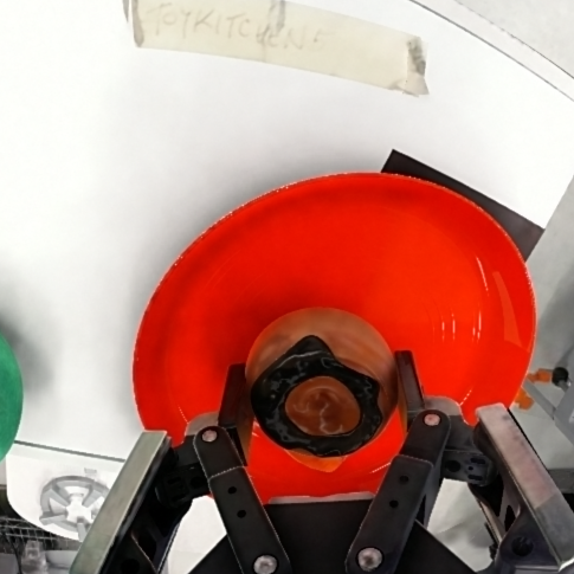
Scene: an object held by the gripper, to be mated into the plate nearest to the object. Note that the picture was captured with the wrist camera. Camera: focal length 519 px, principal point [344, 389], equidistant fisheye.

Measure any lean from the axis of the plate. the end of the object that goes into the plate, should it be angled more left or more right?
left
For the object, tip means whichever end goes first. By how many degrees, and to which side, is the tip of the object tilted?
12° to the right
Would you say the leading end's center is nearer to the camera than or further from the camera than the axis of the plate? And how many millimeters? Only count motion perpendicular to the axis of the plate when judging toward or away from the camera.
16.6 mm nearer
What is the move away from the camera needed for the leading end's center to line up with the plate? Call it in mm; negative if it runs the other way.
16.6
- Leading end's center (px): [322, 368]
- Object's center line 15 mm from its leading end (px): [322, 392]
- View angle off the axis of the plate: 40°
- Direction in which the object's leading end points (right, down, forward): [-0.04, -0.64, 0.77]
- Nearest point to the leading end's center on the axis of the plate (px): [352, 390]
